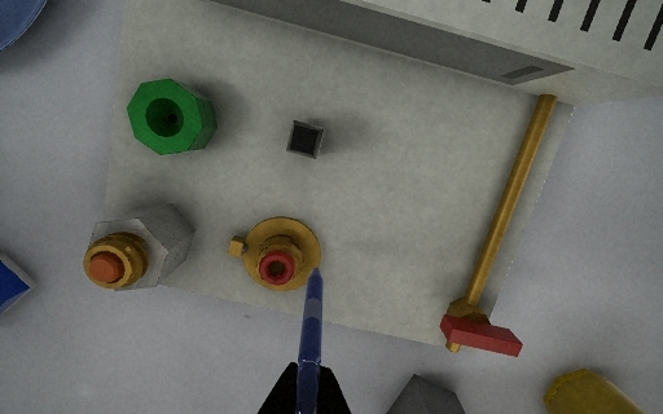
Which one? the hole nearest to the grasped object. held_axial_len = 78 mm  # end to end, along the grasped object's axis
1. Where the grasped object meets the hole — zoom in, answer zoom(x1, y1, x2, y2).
zoom(240, 180, 400, 340)
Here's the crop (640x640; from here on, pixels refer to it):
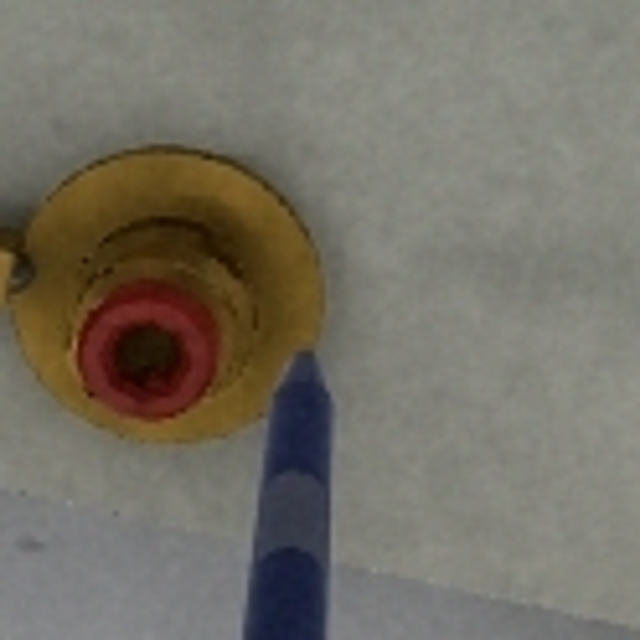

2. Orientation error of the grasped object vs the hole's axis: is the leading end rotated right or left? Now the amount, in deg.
Left, 1 deg

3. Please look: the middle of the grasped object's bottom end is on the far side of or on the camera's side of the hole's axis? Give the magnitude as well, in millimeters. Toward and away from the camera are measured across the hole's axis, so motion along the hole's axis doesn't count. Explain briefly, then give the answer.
Leading end at (304, 360), hole at (145, 359)
Gap along the axis ≈ 1.7 mm
Pushed straight in, it lands at (305, 355)
Its miss has a component of 38.5 px towards the camera
Scale that way ≈ 7.38 px/mm
Offset = 38.5 / 7.38 = 5.2 mm
=> Camera's side, 5.2 mm

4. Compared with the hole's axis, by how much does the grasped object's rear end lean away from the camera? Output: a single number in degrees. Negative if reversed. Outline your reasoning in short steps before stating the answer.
Leading end at (304, 360)
30 mm back along its center line: (293, 510)
If it were straight, that would be at (294, 483)
The difference has a component of 27.5 px away from the camera
At about 8.9 px/mm, that's 27.5 / 8.9 = 3.1 mm
Its rear end leans asin(3.1 / 30) = 6° that way, so its leading end points towards the camera
=> 6

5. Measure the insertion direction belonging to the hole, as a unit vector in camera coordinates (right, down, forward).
[-0.01, -0.22, 0.97]

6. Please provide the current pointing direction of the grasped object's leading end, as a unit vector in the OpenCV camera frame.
[-0.01, -0.33, 0.95]

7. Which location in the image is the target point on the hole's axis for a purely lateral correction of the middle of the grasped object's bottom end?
(143, 365)

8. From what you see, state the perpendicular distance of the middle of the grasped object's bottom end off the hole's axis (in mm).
20.1 mm
